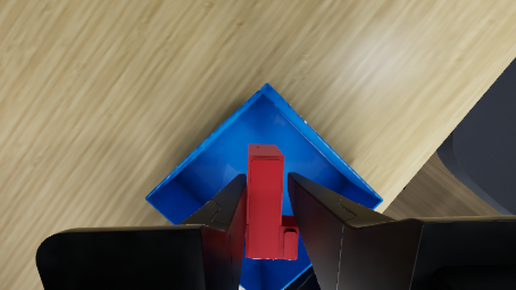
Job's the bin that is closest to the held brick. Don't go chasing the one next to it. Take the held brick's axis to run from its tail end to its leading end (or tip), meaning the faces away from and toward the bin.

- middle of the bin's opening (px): x=264, y=199
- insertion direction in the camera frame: [0.00, -0.07, 1.00]
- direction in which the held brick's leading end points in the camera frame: [0.01, -0.09, 1.00]
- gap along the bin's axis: 10.2 mm
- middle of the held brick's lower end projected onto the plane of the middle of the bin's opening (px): x=259, y=178
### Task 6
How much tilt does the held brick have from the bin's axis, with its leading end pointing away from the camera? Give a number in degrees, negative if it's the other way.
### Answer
-1
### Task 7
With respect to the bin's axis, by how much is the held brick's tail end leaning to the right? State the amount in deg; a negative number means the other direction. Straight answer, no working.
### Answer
-1
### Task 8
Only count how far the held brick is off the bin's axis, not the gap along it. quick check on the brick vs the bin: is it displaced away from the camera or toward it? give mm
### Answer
toward the camera, 14.2 mm
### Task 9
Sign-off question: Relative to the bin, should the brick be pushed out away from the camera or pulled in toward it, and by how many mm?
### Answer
Out away from the camera, 14.2 mm
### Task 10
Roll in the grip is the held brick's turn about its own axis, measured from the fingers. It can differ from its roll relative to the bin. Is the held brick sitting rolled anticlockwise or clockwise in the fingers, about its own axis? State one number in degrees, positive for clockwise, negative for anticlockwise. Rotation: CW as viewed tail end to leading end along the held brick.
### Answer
3
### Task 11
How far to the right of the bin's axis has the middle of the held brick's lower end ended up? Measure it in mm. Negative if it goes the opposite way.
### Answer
-0.4
